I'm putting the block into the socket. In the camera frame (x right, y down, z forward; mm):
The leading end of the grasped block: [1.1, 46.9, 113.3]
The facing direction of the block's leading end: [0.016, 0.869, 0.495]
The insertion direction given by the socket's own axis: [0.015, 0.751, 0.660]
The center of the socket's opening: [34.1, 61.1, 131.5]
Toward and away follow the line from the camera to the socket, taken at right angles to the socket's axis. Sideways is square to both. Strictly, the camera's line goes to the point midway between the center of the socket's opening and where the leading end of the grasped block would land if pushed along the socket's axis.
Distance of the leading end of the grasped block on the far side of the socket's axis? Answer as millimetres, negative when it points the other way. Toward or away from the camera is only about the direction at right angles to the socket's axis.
-12.9

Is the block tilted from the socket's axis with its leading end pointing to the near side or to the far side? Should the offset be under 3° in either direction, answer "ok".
Near side

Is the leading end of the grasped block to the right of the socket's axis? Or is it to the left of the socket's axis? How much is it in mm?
Left, 30.4 mm

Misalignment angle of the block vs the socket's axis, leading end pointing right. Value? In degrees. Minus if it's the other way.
3
